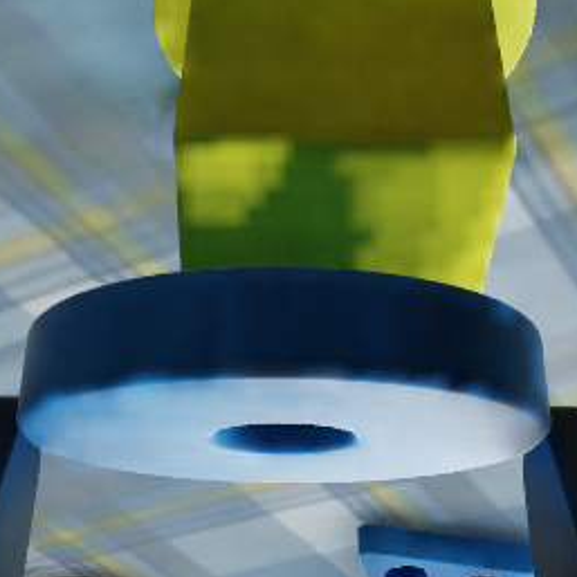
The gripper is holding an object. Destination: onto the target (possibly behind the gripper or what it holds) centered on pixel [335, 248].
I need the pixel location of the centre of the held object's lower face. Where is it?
[285, 345]
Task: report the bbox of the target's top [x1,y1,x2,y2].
[170, 135, 523, 343]
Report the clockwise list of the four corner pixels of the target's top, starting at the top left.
[170, 135], [523, 149], [472, 343], [177, 332]
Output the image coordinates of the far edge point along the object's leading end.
[288, 402]
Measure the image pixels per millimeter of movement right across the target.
10.6
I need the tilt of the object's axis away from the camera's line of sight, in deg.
75
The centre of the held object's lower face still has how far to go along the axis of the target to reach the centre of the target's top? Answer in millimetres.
10.2 mm
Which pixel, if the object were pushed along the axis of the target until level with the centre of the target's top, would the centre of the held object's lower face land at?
[287, 248]
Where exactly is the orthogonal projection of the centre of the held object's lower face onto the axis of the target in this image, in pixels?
[337, 346]
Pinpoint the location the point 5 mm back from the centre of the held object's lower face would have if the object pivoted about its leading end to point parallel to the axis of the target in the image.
[283, 399]
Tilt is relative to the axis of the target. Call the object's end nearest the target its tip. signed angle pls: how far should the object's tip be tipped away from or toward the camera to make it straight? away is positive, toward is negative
+17°
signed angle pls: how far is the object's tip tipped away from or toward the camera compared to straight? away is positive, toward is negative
-17°
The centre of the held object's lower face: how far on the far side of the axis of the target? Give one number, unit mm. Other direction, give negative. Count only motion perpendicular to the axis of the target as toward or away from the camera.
0.0
